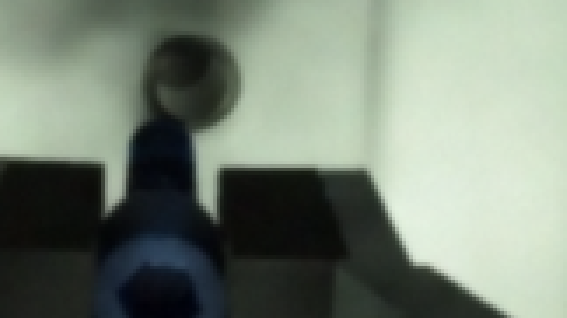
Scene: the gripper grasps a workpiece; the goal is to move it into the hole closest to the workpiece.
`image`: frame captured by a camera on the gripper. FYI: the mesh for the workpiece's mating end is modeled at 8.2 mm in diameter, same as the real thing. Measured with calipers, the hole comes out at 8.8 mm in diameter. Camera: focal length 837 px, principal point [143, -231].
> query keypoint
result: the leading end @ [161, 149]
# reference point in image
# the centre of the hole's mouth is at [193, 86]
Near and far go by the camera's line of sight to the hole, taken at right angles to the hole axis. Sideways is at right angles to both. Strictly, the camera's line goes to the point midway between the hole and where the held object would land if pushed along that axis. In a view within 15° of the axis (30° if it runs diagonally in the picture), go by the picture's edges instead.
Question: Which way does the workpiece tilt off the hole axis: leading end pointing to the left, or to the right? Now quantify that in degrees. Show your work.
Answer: Leading end at [161, 149]
20 mm back along its center line: [158, 246]
If it were straight, that would be at [192, 246]
The difference has a component of 31.6 px to the left
At about 10.13 px/mm, that's 31.6 / 10.13 = 3.1 mm
Its rear end leans asin(3.1 / 20) = 9° that way, so its leading end points to the right
Final answer: right, 9°

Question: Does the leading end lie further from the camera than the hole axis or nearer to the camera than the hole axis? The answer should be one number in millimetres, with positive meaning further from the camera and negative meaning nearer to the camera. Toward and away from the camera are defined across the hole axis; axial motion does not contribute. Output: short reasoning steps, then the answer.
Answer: Leading end at [161, 149], hole at [193, 86]
Gap along the axis ≈ 2.2 mm
Pushed straight in, it lands at [159, 140]
Its miss has a component of 36.0 px further from the camera
Scale that way ≈ 7.6 px/mm
Offset = 36.0 / 7.6 = 4.7 mm
Final answer: 4.7

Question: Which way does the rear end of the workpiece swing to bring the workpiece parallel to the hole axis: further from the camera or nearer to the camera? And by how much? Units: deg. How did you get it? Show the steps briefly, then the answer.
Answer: Leading end at [161, 149]
20 mm back along its center line: [158, 246]
If it were straight, that would be at [192, 246]
The difference has a component of 11.4 px nearer to the camera
At about 9.5 px/mm, that's 11.4 / 9.5 = 1.2 mm
Its rear end leans asin(1.2 / 20) = 3° that way, so its leading end points further from the camera
Final answer: further, 3°

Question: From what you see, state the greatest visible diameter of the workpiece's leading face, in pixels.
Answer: 67 px

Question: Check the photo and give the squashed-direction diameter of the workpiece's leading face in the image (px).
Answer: 64 px

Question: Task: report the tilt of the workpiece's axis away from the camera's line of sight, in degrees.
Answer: 26°

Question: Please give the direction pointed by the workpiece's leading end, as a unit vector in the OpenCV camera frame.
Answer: [0.04, -0.04, 1.00]

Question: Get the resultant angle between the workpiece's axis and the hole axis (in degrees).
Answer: 10°
